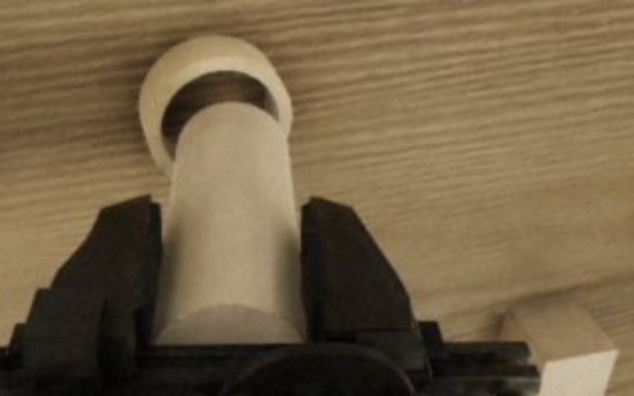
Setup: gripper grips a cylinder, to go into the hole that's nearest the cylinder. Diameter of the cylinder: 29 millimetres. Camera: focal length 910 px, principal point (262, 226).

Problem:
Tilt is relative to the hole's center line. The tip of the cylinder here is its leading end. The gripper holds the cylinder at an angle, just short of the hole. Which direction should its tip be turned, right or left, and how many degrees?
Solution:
Left, 10 degrees
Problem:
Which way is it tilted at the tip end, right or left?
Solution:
right
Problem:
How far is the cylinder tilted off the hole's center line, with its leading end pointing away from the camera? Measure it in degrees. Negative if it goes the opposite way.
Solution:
10
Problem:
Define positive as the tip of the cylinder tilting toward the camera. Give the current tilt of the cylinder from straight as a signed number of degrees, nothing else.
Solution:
-10
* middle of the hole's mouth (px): (220, 126)
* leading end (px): (232, 153)
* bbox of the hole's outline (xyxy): [161, 71, 278, 176]
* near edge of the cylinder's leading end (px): (212, 104)
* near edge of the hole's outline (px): (198, 76)
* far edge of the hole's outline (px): (241, 171)
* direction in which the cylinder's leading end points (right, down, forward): [-0.02, -0.49, 0.87]
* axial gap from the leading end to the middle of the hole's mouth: 15.2 mm
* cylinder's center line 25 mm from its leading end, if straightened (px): (255, 206)
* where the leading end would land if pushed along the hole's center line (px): (220, 125)
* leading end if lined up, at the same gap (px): (233, 154)
